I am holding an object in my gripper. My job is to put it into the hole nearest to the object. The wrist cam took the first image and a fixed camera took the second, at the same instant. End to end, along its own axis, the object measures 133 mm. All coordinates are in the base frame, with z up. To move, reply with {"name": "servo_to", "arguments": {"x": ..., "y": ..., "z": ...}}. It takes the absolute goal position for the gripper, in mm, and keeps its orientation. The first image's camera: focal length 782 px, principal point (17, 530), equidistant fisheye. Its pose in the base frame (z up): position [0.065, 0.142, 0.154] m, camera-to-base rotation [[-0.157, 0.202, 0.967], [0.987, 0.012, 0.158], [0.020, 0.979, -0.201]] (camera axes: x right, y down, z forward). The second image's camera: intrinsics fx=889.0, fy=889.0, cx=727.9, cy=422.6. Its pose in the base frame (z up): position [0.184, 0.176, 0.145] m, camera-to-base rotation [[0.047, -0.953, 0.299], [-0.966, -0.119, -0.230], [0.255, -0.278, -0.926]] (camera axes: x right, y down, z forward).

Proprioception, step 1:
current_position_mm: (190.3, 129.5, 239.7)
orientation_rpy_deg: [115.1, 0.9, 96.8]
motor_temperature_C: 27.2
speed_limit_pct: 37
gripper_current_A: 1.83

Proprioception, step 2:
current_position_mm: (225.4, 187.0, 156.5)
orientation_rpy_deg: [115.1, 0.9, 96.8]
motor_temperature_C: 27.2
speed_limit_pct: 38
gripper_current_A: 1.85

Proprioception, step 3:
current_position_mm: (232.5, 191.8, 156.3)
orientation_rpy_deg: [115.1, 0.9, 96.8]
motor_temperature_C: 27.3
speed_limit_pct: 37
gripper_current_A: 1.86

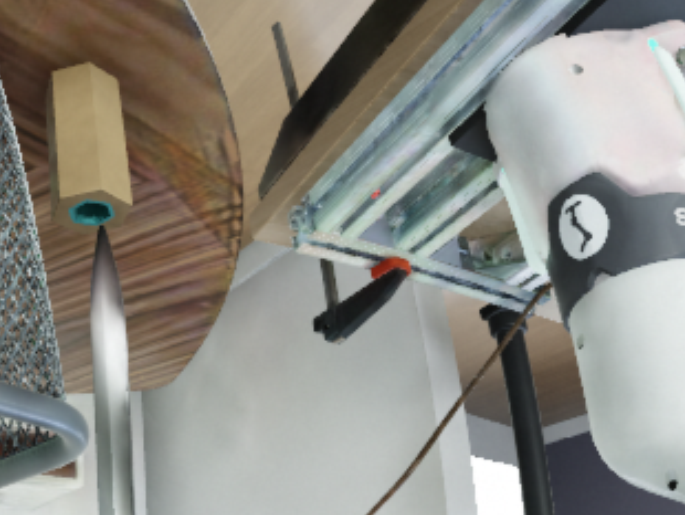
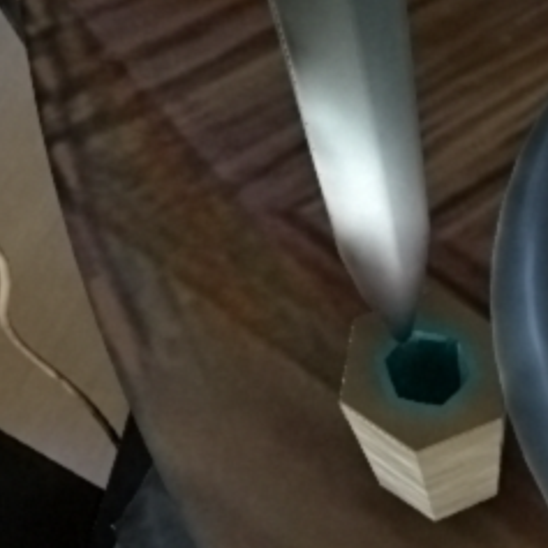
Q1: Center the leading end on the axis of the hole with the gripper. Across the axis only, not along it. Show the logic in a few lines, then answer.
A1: Now at (232.5, 191.8, 156.3)
Move by (-2.2, -3.0, 0.0)
x: 232.5 - 2.2 = 230.3
y: 191.8 - 3.0 = 188.8
z: 156.3 + 0.0 = 156.3
=> {"name": "servo_to", "arguments": {"x": 230.3, "y": 188.8, "z": 156.3}}
